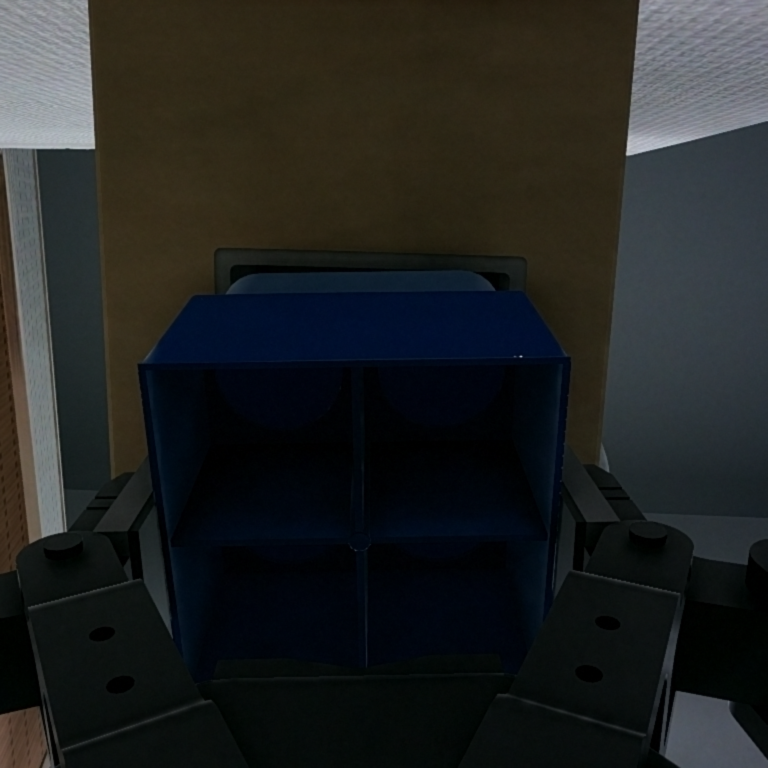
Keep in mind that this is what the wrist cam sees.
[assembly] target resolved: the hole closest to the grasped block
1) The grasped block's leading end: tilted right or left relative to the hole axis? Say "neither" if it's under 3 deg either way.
Left
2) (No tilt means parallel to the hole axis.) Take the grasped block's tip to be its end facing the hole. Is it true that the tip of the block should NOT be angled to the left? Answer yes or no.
yes
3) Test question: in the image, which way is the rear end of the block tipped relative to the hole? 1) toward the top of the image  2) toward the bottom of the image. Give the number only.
2
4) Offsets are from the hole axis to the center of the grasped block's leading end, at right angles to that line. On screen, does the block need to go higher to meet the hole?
No
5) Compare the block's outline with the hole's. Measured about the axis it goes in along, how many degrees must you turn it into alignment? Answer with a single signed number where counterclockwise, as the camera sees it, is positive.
-1.9 degrees
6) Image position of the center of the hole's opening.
(365, 405)
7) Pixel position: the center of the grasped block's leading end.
(363, 400)
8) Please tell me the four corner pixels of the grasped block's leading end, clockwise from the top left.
(218, 273), (501, 268), (490, 512), (241, 517)
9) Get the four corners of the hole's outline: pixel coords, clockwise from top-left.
(230, 264), (510, 272), (494, 538), (234, 526)
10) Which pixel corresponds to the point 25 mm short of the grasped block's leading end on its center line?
(362, 450)
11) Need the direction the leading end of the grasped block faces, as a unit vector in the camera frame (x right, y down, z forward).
[-0.02, -0.37, 0.93]
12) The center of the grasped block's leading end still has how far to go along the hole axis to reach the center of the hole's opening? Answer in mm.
Hard to tell when looking along the axis: probably 4 to 24 mm. A look from the side would help.
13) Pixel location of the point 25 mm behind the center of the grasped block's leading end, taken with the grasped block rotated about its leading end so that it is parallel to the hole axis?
(352, 430)
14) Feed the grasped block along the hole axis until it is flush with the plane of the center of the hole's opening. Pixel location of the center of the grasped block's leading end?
(365, 394)
